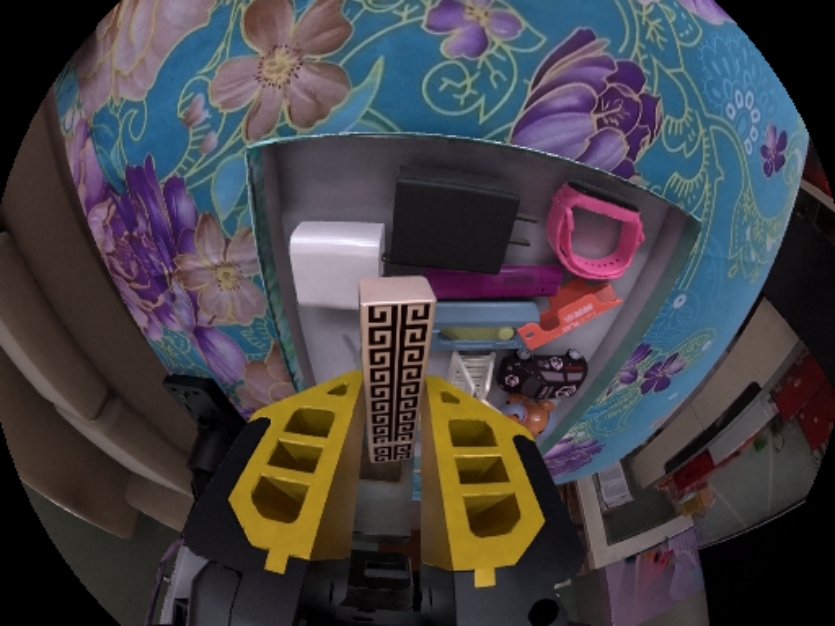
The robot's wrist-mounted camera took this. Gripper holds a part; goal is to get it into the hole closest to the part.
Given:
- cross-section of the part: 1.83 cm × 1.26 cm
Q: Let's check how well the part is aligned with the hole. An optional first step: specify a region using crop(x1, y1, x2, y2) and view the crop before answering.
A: crop(300, 350, 480, 530)
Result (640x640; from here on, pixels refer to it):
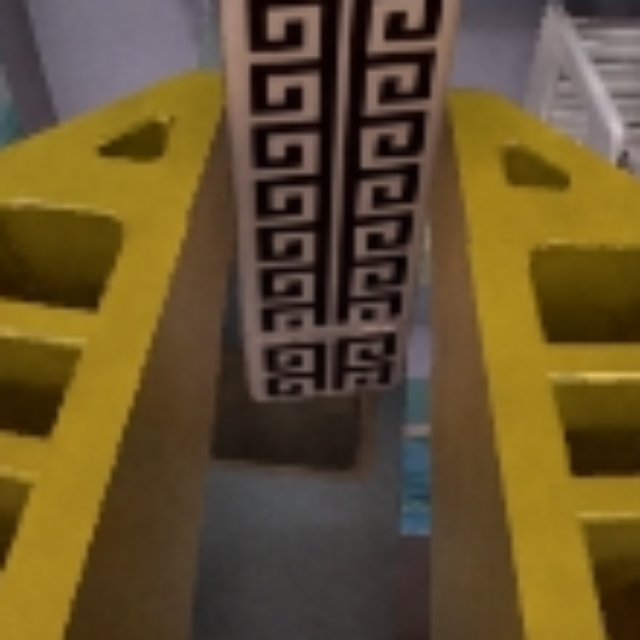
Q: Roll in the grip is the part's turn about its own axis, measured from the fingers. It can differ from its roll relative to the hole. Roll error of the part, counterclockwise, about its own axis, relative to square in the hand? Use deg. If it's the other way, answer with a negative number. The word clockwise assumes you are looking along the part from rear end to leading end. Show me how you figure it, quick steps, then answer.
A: Across its leading end, its midline runs from (245,363) to (390,346)
Square in the fingers, that would run from (245,349) to (392,360)
So it's rolled about 12° counterclockwise
Answer: 12
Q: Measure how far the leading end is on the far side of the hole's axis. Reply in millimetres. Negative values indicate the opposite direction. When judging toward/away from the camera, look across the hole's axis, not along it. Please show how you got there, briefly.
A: Leading end at (318,355), hole at (281,410)
Gap along the axis ≈ 11.4 mm
Pushed straight in, it lands at (318,388)
Its miss has a component of 21.9 px to the far side
Scale that way ≈ 6.96 px/mm
Offset = 21.9 / 6.96 = 3.1 mm
Answer: 3.1
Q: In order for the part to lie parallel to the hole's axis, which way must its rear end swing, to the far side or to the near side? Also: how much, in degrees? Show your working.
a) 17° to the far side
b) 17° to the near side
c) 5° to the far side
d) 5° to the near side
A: If it were straight, the part would be seen about 23° from end-on
It's seen about 28° from end-on
Its rear end leans 28 - 23 = 5° to the far side, so its leading end points to the near side
Answer: d
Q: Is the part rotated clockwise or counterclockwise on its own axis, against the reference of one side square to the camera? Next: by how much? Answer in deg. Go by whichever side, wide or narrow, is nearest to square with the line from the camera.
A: counterclockwise, 10°
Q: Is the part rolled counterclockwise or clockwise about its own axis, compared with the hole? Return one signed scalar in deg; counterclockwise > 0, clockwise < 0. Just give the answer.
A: 13
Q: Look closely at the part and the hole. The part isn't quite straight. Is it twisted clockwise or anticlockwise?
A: anticlockwise
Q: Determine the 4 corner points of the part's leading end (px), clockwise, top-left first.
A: (240,319), (381,304), (400,390), (251,408)
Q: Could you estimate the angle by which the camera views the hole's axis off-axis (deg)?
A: 20°
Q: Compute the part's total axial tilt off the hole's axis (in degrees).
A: 5°
